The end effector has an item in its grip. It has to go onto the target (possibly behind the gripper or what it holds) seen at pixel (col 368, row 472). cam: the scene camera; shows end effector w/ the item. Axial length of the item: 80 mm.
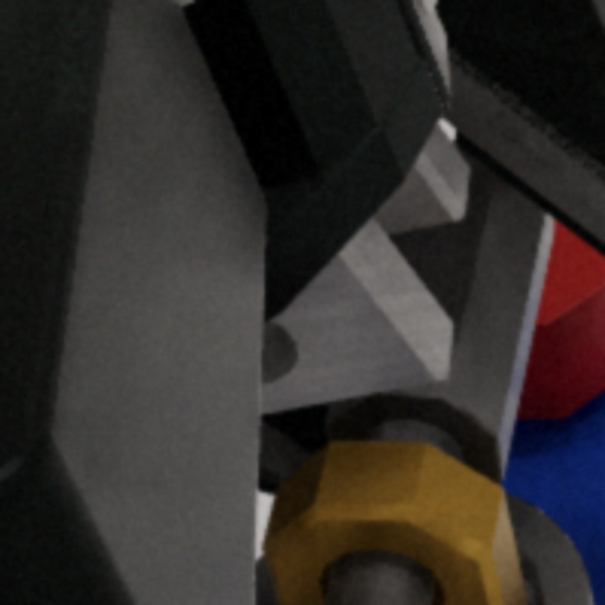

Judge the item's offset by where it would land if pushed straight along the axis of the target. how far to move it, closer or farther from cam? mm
closer, 2.8 mm

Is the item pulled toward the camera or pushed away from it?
pushed

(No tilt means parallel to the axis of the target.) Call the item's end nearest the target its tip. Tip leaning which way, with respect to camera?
Away from the camera.

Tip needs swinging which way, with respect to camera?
Toward the camera.

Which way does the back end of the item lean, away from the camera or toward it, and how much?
Toward the camera, 5 degrees.

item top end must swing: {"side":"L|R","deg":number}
{"side":"R","deg":17}

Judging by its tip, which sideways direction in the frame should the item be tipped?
Left

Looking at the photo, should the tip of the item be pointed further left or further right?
It should be pointed further left.

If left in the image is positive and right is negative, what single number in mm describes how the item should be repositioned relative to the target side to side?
-1.7 mm

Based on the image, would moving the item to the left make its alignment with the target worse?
Yes

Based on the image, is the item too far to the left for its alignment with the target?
Yes
